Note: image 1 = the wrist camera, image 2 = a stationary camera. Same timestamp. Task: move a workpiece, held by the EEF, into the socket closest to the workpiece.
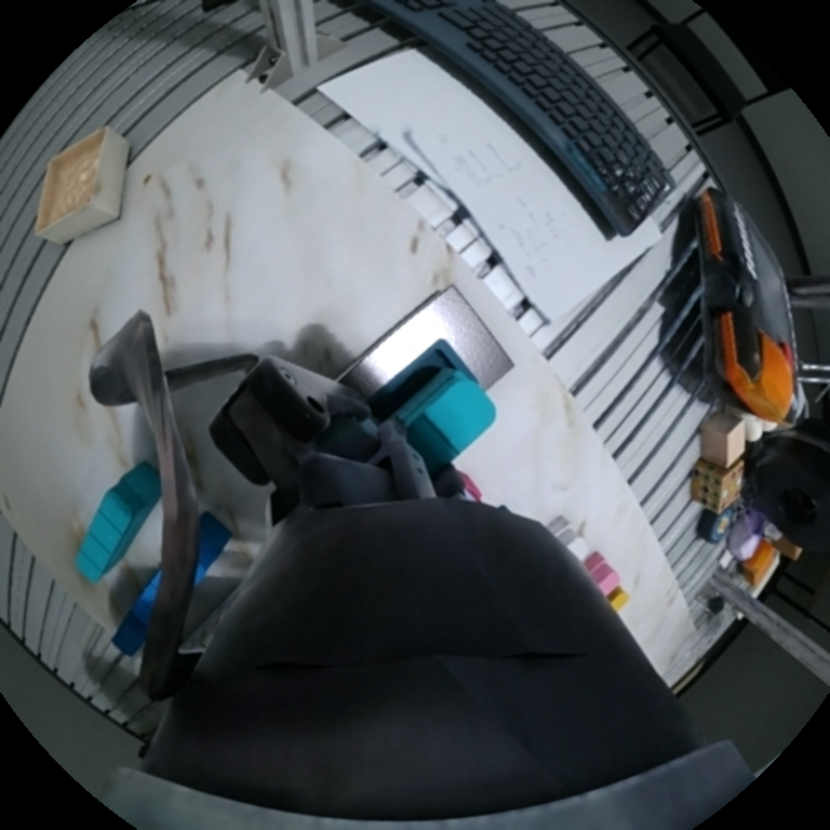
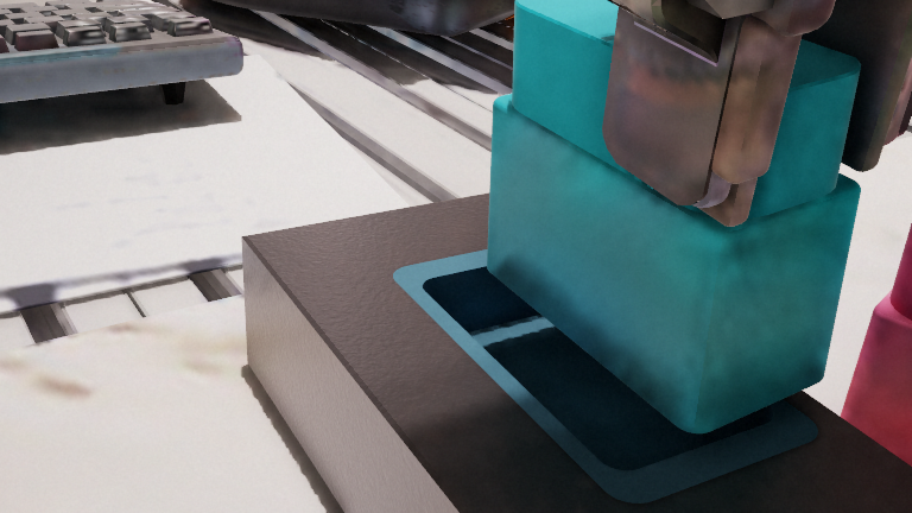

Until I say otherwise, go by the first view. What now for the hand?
Tilt the workpiece's back end 3° right and 3° down in the image, pivoting on its leading end. Move the workpiece 6.1 mm left and 10.2 mm up in the image. Then push it straight in.
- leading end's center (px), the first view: (426, 416)
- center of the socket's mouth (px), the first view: (416, 400)
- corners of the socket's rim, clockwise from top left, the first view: (359, 414), (438, 346), (471, 387), (395, 453)
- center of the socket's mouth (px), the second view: (582, 342)
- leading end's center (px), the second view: (640, 316)
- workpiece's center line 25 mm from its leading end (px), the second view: (653, 199)
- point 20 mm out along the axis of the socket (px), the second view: (595, 248)
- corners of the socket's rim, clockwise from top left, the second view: (415, 281), (559, 250), (784, 416), (616, 476)
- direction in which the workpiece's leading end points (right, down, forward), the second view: [0.00, 0.86, 0.50]
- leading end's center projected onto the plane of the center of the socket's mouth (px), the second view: (637, 334)
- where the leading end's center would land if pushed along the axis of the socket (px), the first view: (425, 415)
